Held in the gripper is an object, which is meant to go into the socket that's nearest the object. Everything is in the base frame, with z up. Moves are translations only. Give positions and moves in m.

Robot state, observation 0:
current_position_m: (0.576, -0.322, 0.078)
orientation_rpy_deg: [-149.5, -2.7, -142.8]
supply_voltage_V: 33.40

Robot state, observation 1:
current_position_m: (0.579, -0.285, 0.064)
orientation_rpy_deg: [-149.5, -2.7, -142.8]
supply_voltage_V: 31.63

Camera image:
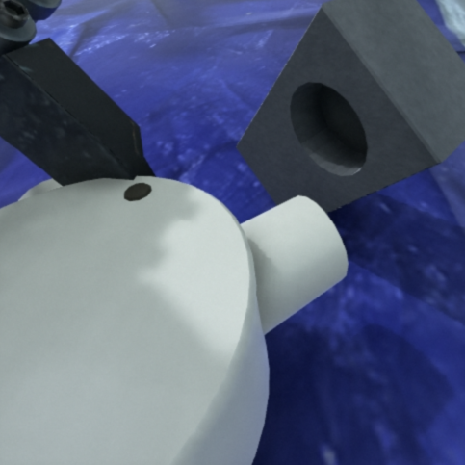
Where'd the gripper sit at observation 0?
(0.576, -0.322, 0.078)
